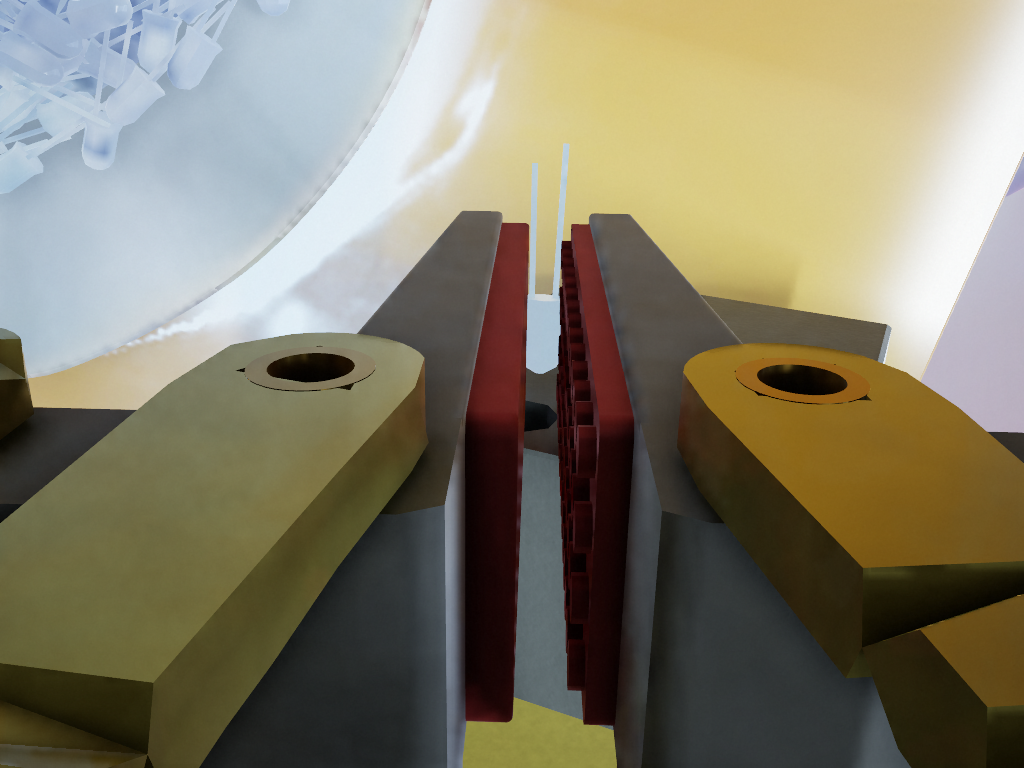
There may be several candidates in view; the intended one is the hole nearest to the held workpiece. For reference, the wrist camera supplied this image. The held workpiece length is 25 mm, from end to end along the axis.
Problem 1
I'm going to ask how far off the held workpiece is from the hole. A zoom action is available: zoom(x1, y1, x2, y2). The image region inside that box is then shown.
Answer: zoom(160, 10, 750, 600)
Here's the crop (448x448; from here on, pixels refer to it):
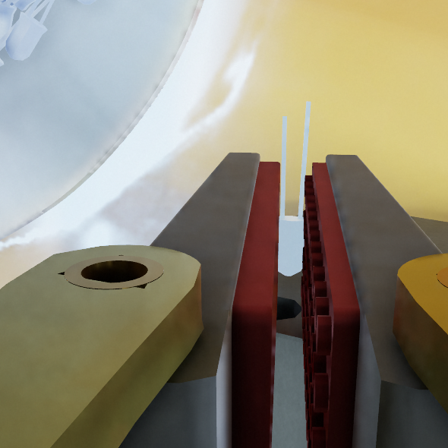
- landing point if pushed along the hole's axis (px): (285, 326)
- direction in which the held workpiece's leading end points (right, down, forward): [-0.05, 0.97, 0.22]

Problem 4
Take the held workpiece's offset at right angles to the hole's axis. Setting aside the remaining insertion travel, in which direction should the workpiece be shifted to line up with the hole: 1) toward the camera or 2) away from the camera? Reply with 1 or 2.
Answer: 2

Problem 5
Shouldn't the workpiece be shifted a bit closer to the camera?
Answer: No
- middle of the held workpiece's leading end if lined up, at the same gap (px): (276, 259)

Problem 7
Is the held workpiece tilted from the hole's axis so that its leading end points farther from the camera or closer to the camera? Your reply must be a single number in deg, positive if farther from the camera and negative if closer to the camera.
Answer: -11

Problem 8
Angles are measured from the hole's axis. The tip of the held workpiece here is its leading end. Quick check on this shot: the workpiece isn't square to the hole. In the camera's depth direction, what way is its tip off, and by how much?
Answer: Toward the camera, 11°
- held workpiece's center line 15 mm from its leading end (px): (293, 173)
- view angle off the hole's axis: 65°
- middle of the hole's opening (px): (274, 307)

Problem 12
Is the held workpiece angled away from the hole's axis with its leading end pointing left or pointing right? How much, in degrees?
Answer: 1° left
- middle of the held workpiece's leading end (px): (288, 275)

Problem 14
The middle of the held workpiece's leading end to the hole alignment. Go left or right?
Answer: left

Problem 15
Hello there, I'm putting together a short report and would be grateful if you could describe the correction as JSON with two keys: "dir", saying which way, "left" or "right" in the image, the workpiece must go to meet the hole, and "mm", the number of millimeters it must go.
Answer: {"dir": "left", "mm": 2}
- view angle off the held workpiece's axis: 78°
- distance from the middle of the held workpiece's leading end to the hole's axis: 7 mm
